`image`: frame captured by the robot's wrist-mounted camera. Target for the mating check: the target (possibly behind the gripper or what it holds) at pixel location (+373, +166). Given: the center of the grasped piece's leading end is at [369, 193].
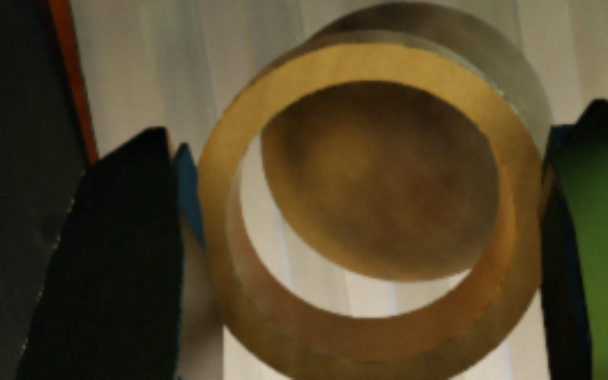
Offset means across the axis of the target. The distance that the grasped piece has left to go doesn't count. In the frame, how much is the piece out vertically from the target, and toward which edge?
2.5 mm, toward the bottom edge
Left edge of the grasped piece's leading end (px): [205, 193]
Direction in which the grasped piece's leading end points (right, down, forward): [0.00, -0.14, 0.99]
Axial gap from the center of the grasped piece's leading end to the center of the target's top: 0.46 cm
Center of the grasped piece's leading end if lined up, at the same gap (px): [365, 173]
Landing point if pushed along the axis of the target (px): [377, 185]
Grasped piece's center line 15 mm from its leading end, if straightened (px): [340, 221]
